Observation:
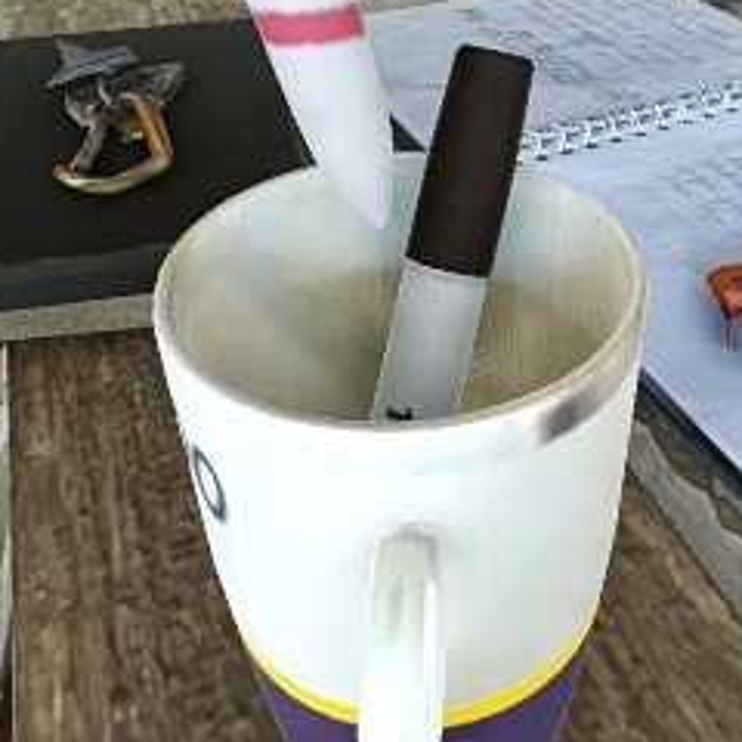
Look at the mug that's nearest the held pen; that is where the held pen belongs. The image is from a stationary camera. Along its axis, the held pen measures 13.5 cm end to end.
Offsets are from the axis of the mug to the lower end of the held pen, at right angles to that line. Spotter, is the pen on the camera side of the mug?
No

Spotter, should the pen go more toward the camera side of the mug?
Yes

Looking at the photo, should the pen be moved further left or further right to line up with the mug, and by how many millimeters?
Further right, 3 mm

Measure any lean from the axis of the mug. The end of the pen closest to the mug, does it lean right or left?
It leans right.

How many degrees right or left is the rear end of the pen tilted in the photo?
12.2° left.

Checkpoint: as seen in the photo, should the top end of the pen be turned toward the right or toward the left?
right

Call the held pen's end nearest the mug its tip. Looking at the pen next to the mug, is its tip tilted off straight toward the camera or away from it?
Its tip is tilted off away from the camera.

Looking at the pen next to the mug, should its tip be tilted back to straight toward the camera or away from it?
Its tip should be tilted back toward the camera.
